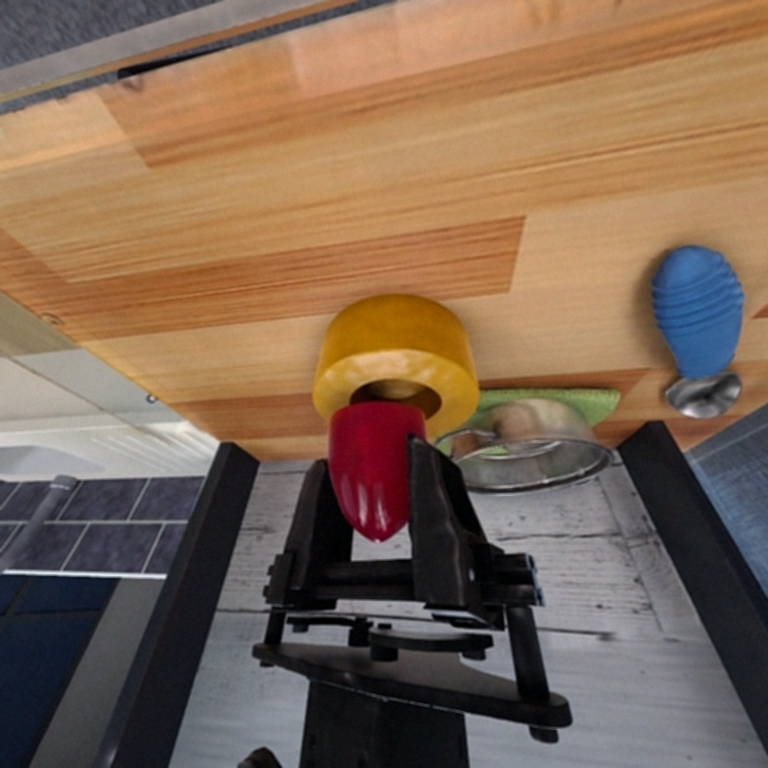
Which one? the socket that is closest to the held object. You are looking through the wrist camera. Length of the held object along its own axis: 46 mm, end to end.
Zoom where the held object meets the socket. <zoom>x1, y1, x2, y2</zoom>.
<zoom>220, 320, 490, 590</zoom>
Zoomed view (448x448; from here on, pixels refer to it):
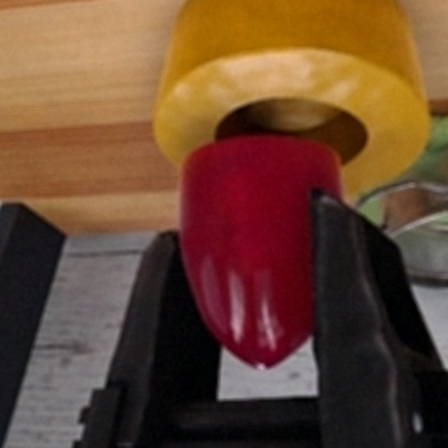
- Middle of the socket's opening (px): (290, 144)
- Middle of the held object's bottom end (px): (260, 169)
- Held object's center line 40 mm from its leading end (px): (267, 338)
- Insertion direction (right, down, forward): [0.03, -0.80, 0.60]
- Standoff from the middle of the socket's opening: 10.0 mm
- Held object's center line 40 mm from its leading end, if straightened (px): (251, 335)
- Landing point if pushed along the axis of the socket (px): (261, 137)

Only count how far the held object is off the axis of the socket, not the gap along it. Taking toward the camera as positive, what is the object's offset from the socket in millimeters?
3.3 mm

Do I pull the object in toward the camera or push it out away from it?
Push it out away from the camera, 3.3 mm.

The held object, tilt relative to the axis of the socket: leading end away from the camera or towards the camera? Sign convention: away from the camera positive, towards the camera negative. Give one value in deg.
-7

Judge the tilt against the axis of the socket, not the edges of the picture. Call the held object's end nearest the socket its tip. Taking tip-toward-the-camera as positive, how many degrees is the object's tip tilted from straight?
7 degrees
